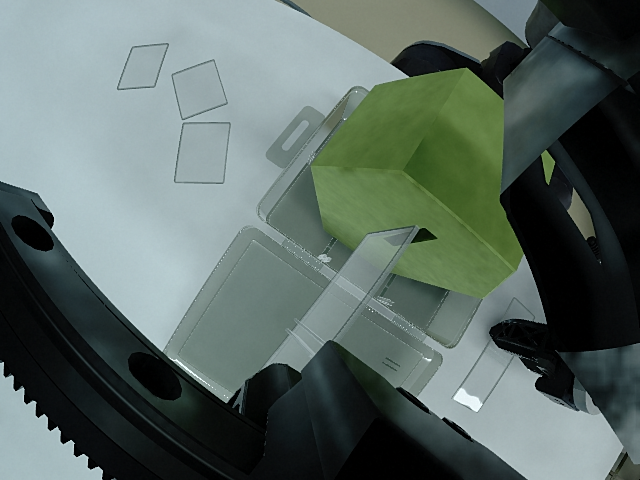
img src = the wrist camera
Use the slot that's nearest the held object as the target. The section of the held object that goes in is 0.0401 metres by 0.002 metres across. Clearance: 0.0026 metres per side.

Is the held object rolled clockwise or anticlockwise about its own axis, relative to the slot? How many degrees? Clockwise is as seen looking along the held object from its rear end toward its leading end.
8° clockwise

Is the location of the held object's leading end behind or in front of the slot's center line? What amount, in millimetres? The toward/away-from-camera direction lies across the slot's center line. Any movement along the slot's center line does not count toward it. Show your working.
Leading end at (390, 230), slot at (406, 238)
Gap along the axis ≈ 3.3 mm
Pushed straight in, it lands at (394, 224)
Its miss has a component of 5.1 px toward the viewer
Scale that way ≈ 0.74 px/mm
Offset = 5.1 / 0.74 = 6.9 mm
=> 6.9 mm in front

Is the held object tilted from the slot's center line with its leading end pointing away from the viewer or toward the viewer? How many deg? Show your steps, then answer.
If it were straight, the held object would be seen about 73° from end-on
It's seen about 67° from end-on
Its rear end leans 73 - 67 = 6° toward the viewer, so its leading end points away from the viewer
=> 6° away

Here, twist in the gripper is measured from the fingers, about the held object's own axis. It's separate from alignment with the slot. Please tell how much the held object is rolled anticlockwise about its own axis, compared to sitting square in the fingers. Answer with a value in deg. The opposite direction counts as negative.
-8

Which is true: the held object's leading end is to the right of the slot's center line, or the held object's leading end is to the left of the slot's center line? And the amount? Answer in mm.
7.6 mm left

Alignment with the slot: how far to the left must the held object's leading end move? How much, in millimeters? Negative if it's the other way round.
-7.6

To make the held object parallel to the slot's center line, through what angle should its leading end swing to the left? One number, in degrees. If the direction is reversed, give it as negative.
3

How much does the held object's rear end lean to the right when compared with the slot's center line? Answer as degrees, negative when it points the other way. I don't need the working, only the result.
-3

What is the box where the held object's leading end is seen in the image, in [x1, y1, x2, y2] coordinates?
[367, 224, 420, 235]

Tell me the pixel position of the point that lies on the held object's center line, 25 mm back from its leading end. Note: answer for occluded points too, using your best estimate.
(354, 279)

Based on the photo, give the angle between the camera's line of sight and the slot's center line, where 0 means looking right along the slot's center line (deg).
72

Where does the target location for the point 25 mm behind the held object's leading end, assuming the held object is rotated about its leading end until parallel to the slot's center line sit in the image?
(357, 281)

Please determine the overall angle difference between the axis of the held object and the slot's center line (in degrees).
6
